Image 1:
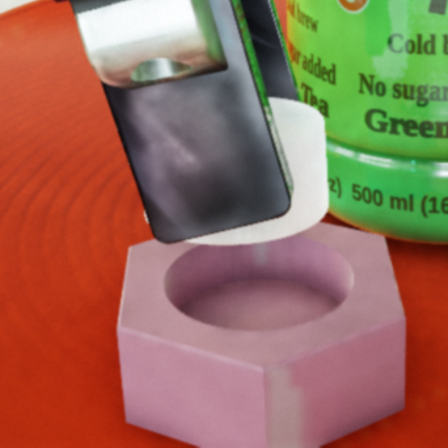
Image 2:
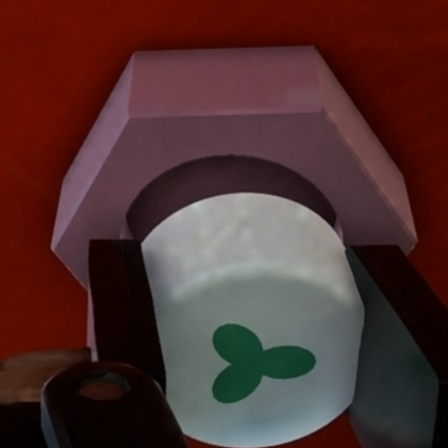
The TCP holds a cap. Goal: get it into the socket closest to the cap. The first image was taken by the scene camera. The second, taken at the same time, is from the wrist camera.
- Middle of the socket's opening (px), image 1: (258, 278)
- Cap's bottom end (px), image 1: (236, 212)
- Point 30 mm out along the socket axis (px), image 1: (251, 114)
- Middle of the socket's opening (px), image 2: (230, 247)
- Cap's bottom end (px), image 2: (237, 282)
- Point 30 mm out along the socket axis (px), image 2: (232, 393)
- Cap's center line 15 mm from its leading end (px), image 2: (254, 356)
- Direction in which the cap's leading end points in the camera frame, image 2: [-0.01, -0.47, 0.88]
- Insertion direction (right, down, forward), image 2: [0.11, -0.49, 0.87]
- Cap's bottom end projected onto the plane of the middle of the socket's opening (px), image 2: (236, 230)
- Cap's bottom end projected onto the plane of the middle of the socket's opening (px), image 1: (239, 276)
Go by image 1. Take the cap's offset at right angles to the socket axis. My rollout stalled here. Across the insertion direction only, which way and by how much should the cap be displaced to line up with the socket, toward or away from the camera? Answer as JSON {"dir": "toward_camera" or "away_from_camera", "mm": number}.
{"dir": "toward_camera", "mm": 0.9}
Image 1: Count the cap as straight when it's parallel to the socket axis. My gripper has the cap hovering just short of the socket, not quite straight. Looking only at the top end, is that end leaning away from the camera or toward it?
Away from the camera.
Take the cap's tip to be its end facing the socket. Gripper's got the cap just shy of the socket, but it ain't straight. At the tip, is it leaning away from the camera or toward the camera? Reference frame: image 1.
Toward
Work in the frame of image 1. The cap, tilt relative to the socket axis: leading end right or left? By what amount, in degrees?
Right, 1 degree
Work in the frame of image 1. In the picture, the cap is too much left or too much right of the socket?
Too much left
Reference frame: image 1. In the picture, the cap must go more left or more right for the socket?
More right
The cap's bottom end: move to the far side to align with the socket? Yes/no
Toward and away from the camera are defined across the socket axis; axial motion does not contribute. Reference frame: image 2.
Yes
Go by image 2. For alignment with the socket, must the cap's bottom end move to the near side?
No
